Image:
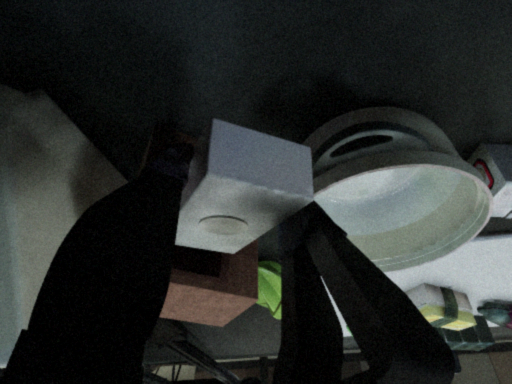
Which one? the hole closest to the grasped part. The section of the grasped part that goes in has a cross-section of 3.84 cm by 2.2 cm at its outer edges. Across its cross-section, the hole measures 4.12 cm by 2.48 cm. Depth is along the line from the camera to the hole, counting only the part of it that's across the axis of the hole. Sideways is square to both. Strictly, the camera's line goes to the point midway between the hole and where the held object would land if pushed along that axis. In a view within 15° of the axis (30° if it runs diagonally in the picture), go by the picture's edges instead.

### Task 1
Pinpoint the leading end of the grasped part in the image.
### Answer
(199, 227)
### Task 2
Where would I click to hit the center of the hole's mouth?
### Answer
(185, 248)
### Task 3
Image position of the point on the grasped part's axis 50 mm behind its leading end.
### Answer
(238, 186)
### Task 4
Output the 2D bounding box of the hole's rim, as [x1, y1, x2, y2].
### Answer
[140, 218, 222, 278]
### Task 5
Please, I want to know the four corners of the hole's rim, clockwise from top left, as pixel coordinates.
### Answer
(149, 218), (222, 237), (220, 278), (140, 261)
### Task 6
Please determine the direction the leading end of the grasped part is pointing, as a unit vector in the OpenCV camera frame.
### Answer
[-0.43, 0.39, 0.81]
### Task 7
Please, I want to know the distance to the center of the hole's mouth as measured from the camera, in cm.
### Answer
18.7 cm
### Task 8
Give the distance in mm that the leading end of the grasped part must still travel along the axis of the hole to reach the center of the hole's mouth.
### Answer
17.1 mm
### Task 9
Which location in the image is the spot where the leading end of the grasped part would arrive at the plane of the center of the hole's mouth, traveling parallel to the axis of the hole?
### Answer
(188, 243)
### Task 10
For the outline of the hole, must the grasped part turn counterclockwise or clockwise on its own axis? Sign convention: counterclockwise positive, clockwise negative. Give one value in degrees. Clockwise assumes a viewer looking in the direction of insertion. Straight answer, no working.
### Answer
-3.7
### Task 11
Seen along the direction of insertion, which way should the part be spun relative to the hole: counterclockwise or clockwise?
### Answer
It should be spun clockwise.
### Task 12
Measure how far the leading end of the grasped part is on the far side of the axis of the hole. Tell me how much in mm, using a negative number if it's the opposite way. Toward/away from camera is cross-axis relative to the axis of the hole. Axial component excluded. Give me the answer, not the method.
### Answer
3.7
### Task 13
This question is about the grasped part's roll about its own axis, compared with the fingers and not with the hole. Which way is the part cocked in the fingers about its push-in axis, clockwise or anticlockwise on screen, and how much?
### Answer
anticlockwise, 7.0°
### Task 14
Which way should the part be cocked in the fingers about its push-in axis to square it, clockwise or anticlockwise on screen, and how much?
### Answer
clockwise, 7.0°
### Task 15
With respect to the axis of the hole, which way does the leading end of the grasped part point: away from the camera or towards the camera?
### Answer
Away
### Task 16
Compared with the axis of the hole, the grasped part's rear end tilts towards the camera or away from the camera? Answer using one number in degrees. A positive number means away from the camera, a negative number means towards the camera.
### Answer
-11.6
